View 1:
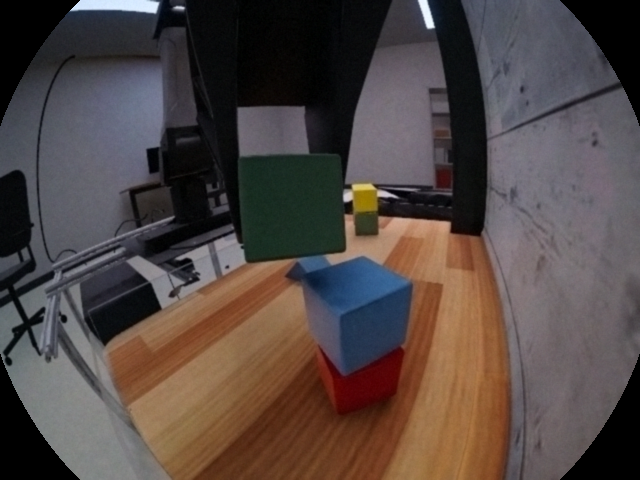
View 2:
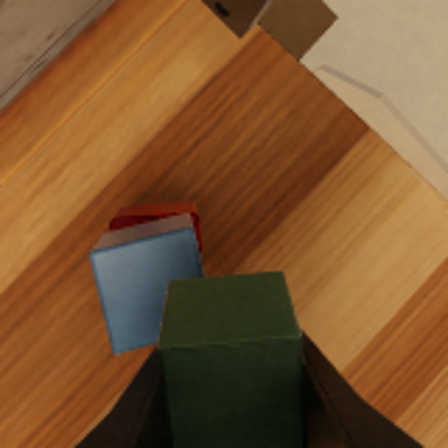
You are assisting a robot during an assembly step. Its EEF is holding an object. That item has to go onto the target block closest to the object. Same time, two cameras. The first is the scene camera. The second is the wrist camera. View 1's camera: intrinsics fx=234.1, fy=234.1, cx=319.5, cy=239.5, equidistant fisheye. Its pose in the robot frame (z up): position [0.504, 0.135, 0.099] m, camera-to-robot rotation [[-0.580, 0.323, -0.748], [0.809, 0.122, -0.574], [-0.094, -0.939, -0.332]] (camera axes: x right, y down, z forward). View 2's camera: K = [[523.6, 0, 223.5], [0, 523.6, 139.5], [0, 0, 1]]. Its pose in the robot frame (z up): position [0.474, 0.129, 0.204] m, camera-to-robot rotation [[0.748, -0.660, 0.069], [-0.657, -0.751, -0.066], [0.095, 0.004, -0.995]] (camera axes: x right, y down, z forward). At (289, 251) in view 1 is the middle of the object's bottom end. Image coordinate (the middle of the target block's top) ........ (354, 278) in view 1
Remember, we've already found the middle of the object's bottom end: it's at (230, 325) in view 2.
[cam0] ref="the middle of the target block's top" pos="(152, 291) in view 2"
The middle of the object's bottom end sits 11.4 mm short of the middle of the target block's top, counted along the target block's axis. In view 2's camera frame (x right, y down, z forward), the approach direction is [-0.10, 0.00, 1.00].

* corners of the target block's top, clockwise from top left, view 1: (299, 273), (364, 254), (415, 281), (339, 315)
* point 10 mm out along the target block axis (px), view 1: (353, 251)
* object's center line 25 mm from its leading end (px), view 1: (284, 176)
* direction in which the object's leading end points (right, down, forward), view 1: [0.07, 0.99, 0.11]
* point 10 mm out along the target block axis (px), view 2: (151, 302)
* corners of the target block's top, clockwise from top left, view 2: (87, 251), (193, 226), (216, 329), (111, 357)
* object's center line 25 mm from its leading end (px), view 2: (234, 392)
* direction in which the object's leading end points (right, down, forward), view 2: [-0.02, -0.22, 0.98]
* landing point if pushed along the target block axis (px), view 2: (226, 310)
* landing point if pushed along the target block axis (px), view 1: (294, 281)
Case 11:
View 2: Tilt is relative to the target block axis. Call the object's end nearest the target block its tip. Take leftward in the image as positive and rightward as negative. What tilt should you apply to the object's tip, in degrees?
5°
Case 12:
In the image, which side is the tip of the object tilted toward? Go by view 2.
Right
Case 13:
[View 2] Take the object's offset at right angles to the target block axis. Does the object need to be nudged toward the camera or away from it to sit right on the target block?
Toward it
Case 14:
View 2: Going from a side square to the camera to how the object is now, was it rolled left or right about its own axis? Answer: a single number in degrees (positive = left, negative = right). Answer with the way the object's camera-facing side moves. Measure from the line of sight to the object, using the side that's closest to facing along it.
+2
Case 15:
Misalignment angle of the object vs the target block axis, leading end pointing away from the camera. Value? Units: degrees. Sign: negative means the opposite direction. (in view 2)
-12
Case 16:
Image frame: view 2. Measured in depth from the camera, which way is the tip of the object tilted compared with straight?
Toward the camera
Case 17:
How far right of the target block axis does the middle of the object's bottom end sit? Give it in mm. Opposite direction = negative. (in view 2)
+19.5
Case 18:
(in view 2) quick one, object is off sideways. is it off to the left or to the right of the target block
to the right
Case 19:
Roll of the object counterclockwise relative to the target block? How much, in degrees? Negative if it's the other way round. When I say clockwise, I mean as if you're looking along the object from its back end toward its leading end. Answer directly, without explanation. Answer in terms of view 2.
-8
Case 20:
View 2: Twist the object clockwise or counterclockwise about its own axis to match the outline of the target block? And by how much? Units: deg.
counterclockwise, 8°
